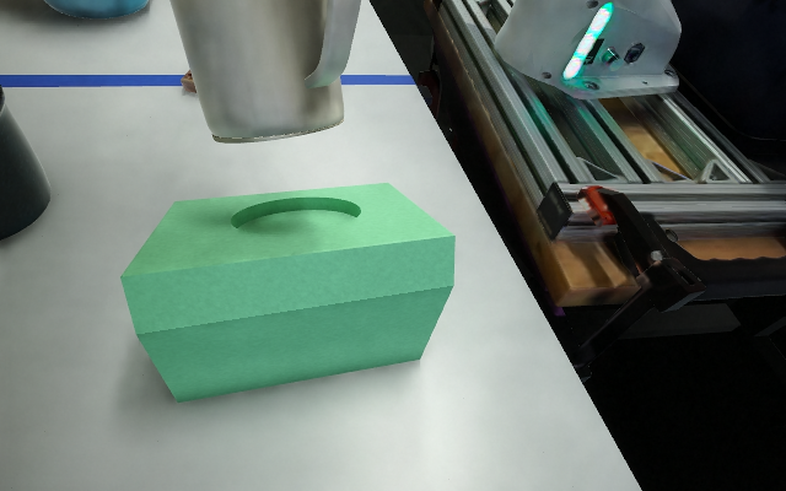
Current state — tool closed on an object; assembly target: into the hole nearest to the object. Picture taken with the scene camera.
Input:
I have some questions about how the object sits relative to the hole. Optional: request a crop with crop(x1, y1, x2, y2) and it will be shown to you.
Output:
crop(40, 0, 450, 410)
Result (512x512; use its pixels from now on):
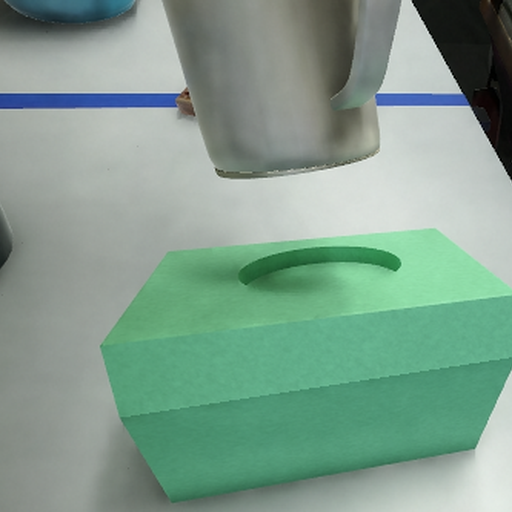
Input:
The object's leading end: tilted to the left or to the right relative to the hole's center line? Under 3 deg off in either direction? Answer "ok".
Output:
Right
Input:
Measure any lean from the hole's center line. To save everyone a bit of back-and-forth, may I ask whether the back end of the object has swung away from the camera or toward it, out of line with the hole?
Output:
Toward
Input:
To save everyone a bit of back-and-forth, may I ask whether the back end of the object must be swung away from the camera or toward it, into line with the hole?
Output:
Away
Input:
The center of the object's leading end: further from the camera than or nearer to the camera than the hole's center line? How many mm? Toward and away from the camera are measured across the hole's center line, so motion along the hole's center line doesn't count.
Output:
Hard to tell from this view: somewhere between 18.0 mm nearer and 5.0 mm nearer. A closer look or another angle would help.
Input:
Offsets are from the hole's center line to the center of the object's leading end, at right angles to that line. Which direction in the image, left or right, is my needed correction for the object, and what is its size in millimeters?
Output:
Right, 4.6 mm
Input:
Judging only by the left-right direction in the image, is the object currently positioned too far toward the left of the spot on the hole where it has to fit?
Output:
Yes
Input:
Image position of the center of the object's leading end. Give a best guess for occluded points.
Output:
[300, 160]
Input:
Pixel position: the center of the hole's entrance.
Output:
[321, 266]
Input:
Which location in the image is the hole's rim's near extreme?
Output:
[325, 291]
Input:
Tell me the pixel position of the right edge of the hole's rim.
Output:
[400, 259]
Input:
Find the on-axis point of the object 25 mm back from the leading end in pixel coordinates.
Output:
[288, 105]
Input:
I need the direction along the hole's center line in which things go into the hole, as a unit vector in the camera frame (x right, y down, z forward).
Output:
[0.03, 0.93, 0.36]
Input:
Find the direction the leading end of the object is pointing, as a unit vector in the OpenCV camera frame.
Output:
[0.11, 0.90, 0.42]
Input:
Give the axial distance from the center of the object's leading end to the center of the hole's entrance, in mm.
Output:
54.7
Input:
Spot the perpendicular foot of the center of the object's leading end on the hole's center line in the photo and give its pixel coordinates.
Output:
[310, 158]
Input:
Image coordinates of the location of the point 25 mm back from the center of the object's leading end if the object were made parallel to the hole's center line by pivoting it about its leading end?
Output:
[293, 104]
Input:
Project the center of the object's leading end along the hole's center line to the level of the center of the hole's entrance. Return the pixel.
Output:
[313, 270]
